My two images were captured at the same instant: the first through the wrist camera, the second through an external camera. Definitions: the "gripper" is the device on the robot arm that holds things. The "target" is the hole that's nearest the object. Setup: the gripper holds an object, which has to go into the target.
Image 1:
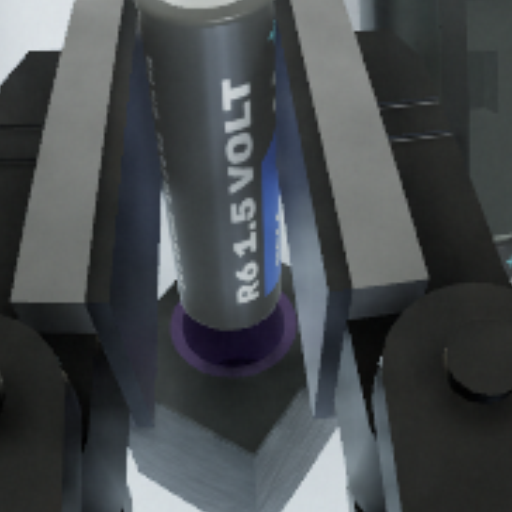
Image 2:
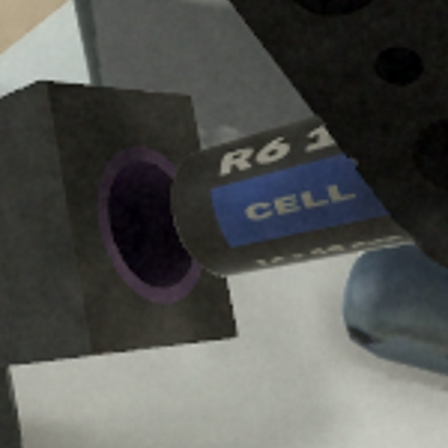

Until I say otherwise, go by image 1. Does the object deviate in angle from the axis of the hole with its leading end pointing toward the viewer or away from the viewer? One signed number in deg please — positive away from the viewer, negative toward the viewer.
-0.1
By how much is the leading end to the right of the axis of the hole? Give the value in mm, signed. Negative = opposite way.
-0.1
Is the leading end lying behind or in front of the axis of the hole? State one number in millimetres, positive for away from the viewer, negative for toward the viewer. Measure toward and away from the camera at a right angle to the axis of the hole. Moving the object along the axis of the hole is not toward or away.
0.6
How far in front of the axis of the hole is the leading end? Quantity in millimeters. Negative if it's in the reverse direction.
-0.6
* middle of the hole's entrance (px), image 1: (233, 323)
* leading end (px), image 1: (230, 291)
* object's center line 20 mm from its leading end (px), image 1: (221, 191)
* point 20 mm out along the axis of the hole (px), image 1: (226, 234)
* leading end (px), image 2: (208, 214)
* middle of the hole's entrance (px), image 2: (152, 223)
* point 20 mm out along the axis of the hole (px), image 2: (315, 184)
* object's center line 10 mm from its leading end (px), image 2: (292, 194)
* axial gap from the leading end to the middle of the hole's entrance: 7.2 mm
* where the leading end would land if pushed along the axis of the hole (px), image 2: (155, 227)
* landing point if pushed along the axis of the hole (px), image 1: (232, 320)
